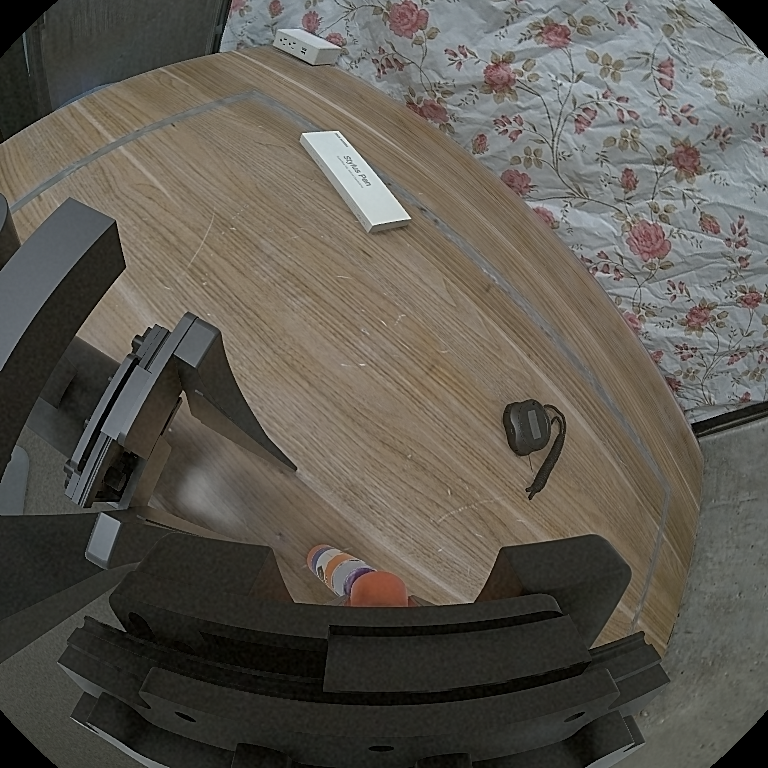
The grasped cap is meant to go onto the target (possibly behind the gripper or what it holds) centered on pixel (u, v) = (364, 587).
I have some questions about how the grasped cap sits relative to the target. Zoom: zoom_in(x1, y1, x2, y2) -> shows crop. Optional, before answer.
zoom_in(320, 540, 420, 640)
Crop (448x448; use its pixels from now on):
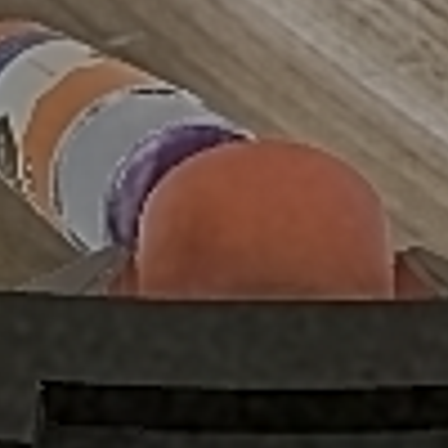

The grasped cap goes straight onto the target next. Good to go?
No. Tilt the grasped cap's rear end 20° right and 22° up in the image, pivoting on its leading end. Shift the grasped cap 0.22 cm down in the image. Then push it straight on.

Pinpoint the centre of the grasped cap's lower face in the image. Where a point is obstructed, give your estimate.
[263, 236]

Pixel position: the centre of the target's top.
[198, 212]

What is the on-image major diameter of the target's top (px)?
196

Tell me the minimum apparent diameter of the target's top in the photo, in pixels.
179

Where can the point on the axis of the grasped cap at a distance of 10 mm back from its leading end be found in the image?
[264, 291]

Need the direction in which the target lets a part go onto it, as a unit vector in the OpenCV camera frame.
[-0.39, 0.31, 0.87]

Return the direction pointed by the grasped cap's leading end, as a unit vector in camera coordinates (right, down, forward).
[-0.02, -0.05, 1.00]

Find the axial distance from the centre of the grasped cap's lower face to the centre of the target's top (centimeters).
2.15

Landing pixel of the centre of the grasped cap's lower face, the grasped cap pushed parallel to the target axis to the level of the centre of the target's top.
[196, 196]

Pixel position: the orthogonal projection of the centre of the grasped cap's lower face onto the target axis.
[265, 254]
